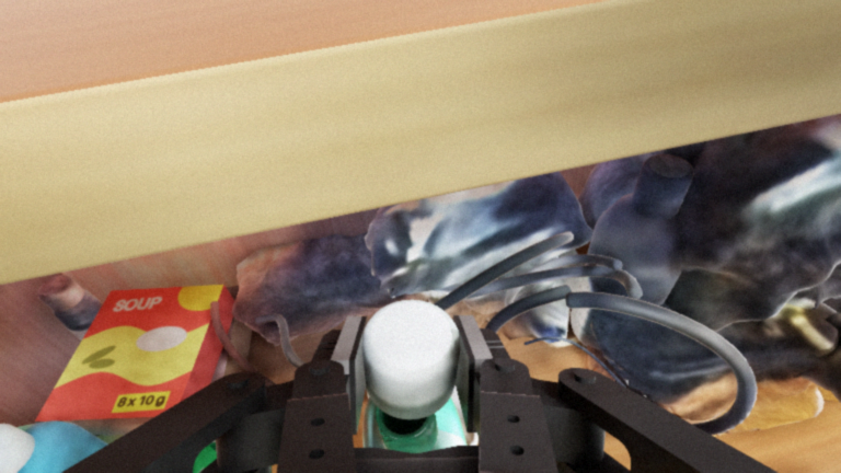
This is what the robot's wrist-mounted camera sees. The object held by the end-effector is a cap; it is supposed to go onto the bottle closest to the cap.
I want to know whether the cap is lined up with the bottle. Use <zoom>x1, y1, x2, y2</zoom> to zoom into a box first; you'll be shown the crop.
<zoom>310, 310, 470, 470</zoom>
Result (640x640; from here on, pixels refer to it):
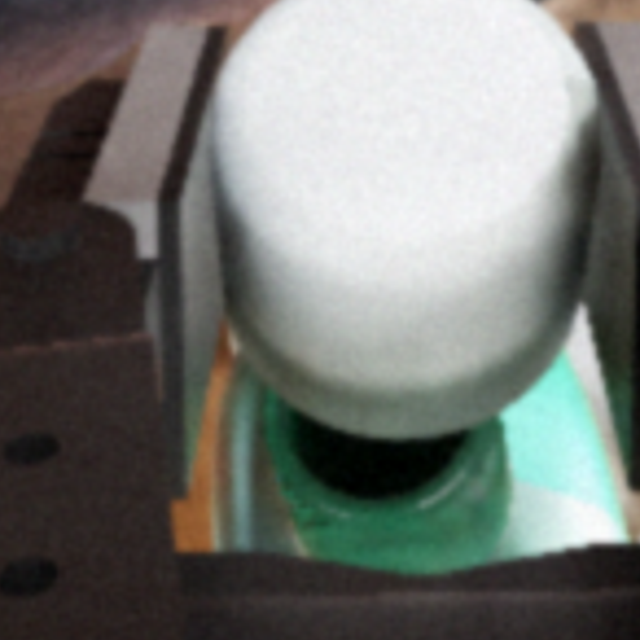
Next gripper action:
Tilt the cap's top 7° left and 2° closer to the camera, pivoting on its lower end. Move the cap 4.8 mm left. Then slide it straight on.
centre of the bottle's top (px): (378, 401)
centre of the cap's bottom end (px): (402, 264)
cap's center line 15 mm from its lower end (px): (404, 163)
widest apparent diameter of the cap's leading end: 361 px
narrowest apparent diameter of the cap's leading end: 323 px
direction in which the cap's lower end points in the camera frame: [-0.03, 0.75, 0.66]
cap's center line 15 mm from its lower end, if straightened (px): (384, 174)
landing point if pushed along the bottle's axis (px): (425, 379)
